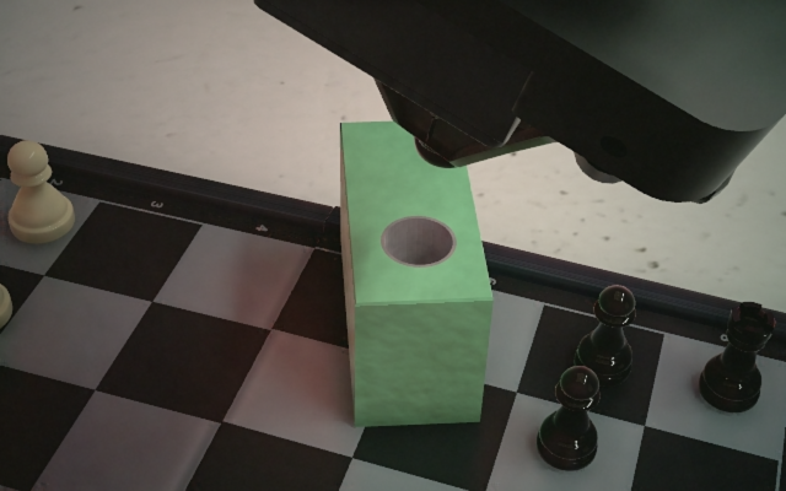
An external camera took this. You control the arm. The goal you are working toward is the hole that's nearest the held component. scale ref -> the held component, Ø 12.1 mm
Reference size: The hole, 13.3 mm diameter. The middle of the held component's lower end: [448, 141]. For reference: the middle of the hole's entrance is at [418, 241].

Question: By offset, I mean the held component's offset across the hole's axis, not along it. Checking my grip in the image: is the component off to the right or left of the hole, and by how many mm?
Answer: Right, 4.5 mm

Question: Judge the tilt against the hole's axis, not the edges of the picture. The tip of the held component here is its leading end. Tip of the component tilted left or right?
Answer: Right

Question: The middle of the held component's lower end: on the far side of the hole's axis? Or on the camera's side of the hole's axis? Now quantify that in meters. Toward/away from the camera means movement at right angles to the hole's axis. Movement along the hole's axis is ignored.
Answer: camera's side, 0.0028 m

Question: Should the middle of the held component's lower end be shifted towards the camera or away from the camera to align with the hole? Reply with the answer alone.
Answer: away

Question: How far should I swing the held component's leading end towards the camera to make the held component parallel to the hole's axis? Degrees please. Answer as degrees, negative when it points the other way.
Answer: 15

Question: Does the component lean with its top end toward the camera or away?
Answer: toward

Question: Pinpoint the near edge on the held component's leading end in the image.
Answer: [448, 169]

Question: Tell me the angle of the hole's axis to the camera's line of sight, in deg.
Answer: 47°

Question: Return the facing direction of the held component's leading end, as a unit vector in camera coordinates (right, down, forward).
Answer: [0.05, 0.53, 0.85]

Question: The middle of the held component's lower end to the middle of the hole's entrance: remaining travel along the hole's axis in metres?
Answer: 0.0269 m

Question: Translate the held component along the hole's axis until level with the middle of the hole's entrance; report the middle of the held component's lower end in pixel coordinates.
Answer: [441, 252]
